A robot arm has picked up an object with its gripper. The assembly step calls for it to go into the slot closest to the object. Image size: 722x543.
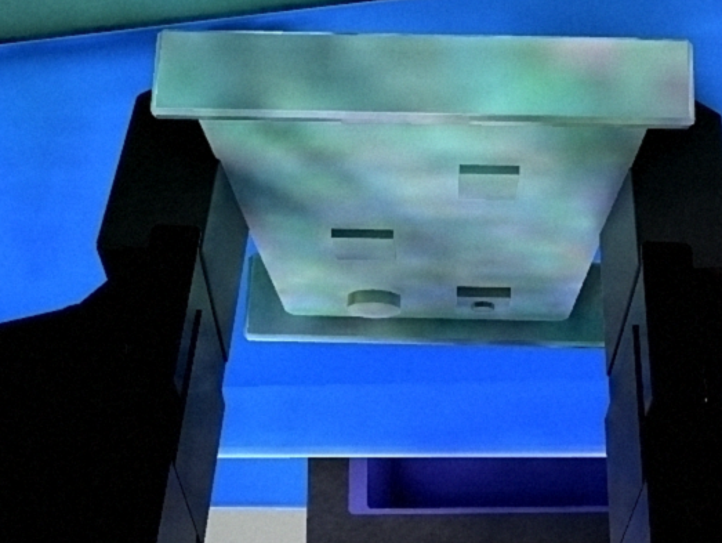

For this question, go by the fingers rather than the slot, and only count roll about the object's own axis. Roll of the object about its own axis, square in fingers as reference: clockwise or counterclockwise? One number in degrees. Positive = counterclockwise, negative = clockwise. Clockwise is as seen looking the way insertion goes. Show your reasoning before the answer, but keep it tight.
Across its leading end, its midline runs from (247, 298) to (608, 306)
Square in the fingers, that would run from (247, 295) to (608, 309)
So it's rolled about 1° counterclockwise
Final answer: 1
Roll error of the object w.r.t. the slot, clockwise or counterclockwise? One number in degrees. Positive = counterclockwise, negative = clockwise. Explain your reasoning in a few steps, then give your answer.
Across its leading end, its midline runs from (247, 298) to (608, 306)
Matched to the slot, that would run from (247, 301) to (608, 303)
So it's rolled about 1° clockwise
Final answer: -1
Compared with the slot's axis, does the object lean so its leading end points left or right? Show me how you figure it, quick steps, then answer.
Leading end at (427, 302)
50 mm back along its center line: (424, 144)
If it were straight, that would be at (266, 180)
The difference has a component of 149.9 px right
At about 11.09 px/mm, that's 149.9 / 11.09 = 13.5 mm
Its back end leans asin(13.5 / 50) = 16° that way, so its leading end points left
Final answer: Left
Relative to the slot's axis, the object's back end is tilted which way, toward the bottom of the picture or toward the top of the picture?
Up
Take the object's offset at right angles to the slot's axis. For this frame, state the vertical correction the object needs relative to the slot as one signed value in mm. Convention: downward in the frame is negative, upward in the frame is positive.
-16.6 mm
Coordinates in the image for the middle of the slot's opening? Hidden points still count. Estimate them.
(513, 463)
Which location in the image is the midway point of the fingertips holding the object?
(426, 151)
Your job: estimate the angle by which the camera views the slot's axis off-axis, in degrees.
13
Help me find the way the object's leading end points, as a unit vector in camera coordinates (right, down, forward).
[0.01, 0.27, 0.96]
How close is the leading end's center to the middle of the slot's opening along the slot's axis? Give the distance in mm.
Can't tell exactly when looking along the axis: roughly 33 to 53 mm. A side view would settle it.
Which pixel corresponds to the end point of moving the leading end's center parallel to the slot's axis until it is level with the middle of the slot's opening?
(498, 356)
